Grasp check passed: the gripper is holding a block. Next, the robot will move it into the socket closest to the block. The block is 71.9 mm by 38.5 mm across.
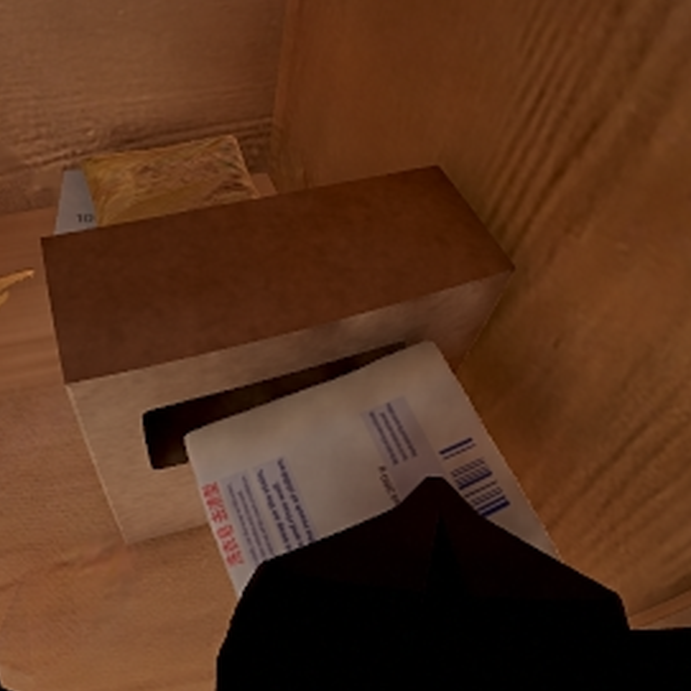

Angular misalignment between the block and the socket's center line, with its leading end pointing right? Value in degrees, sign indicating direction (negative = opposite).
0

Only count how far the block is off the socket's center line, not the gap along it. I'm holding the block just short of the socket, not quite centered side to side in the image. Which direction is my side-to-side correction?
Leftward.

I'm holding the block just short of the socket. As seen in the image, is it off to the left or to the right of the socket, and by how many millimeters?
To the right, 9.5 mm

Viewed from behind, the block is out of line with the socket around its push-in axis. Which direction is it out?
Counterclockwise

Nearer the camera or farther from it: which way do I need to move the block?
Nearer the camera.

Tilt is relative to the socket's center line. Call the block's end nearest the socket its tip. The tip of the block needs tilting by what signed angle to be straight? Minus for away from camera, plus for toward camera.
+2°
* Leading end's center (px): (313, 412)
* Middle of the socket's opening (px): (275, 411)
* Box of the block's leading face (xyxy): [180, 333, 427, 476]
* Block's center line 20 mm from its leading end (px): (341, 472)
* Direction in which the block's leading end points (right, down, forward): [-0.37, -0.64, 0.68]
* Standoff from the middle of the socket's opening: 2.9 mm
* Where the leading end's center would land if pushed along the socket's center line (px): (309, 403)
